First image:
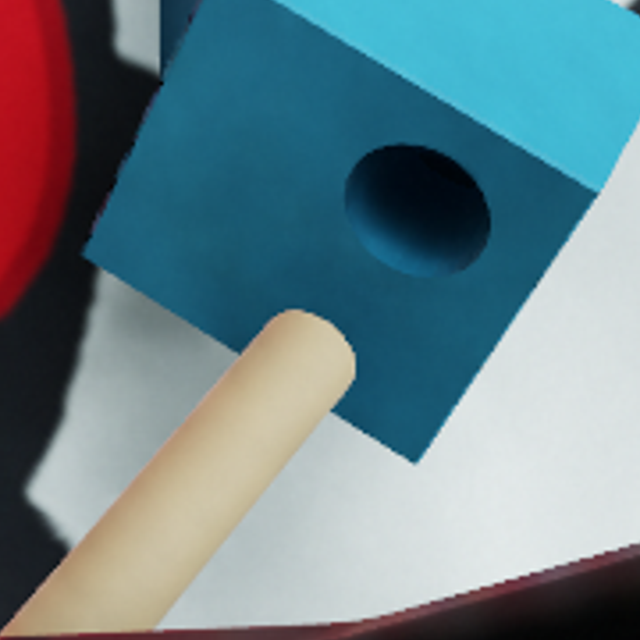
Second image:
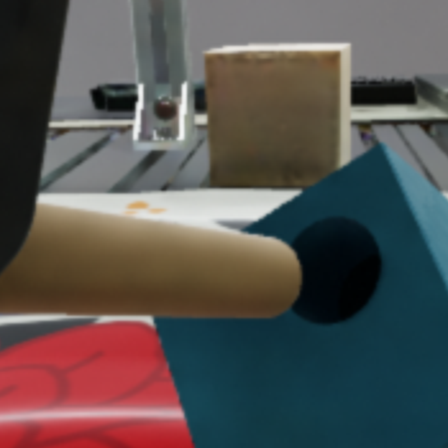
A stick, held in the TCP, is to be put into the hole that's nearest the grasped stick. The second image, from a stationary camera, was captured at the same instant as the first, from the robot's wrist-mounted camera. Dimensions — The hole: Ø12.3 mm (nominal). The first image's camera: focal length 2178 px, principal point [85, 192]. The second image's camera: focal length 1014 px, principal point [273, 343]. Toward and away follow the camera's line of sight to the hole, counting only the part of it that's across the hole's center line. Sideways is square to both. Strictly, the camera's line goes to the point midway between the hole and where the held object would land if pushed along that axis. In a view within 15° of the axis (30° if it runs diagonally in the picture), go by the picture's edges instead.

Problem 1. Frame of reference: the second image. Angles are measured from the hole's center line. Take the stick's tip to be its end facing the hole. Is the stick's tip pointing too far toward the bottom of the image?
No
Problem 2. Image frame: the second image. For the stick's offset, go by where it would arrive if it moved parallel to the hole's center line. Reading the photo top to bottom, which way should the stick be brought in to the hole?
Toward the top
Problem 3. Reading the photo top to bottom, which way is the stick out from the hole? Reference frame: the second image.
Toward the bottom
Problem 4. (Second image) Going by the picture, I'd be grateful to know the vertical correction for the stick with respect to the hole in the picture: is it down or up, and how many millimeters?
Up, 4 mm
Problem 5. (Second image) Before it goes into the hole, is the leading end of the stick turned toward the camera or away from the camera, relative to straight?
away
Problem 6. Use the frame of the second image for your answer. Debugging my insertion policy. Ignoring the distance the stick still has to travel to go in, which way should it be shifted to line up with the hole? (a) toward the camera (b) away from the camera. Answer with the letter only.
b
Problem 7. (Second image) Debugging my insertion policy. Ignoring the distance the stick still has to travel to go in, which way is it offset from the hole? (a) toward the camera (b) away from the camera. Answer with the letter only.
a
